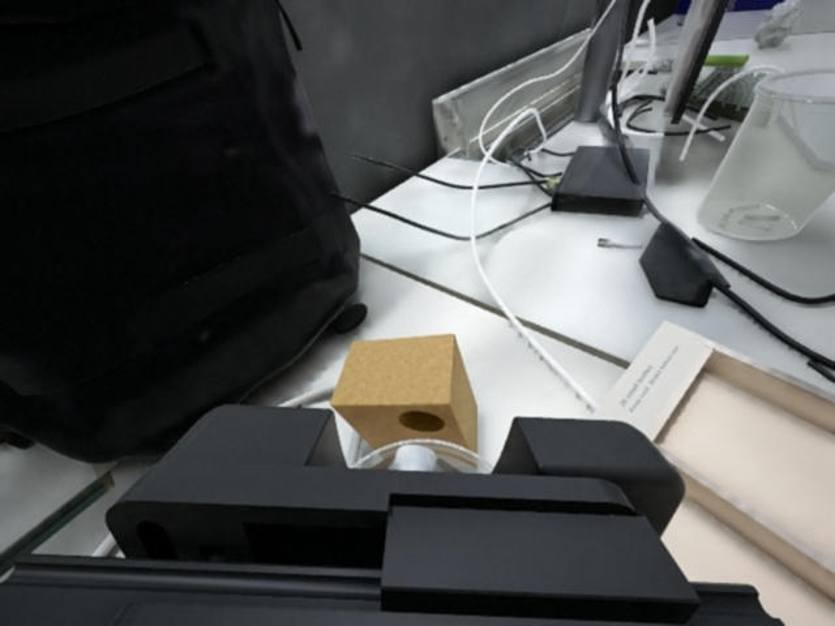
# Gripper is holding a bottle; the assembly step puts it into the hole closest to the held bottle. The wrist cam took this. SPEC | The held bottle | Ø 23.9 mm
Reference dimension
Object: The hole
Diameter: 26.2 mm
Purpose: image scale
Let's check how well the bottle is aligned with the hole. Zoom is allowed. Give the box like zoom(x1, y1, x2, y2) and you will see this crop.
zoom(340, 340, 480, 480)
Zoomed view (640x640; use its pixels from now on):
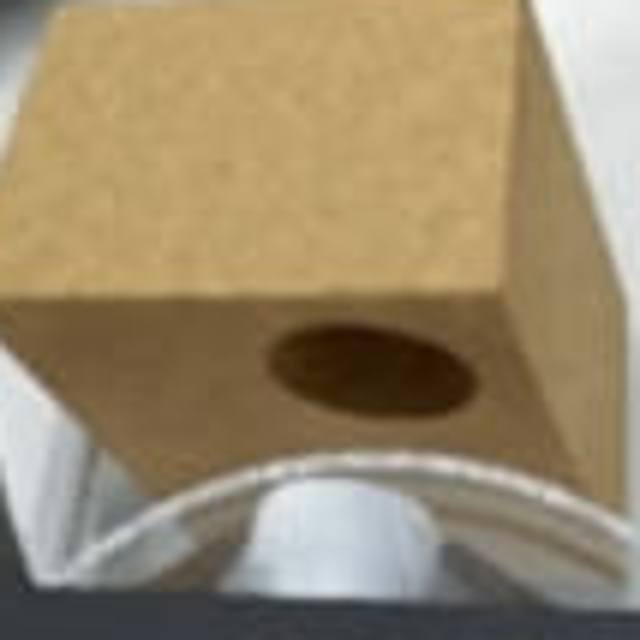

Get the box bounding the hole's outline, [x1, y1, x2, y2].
[264, 324, 478, 420]

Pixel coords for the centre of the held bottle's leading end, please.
(348, 521)

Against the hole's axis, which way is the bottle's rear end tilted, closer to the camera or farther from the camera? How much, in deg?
closer, 7°

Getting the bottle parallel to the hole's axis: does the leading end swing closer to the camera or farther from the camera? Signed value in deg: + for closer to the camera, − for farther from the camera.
7

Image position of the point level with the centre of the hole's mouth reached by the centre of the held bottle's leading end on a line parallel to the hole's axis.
(367, 380)

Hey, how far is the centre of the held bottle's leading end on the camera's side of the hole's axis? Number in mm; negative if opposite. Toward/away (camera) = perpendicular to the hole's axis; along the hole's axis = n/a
-1.7

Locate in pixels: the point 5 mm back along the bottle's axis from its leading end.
(342, 565)

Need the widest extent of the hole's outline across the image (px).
215 px

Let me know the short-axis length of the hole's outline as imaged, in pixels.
91 px

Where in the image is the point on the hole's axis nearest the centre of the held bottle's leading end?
(351, 516)

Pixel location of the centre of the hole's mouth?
(370, 374)
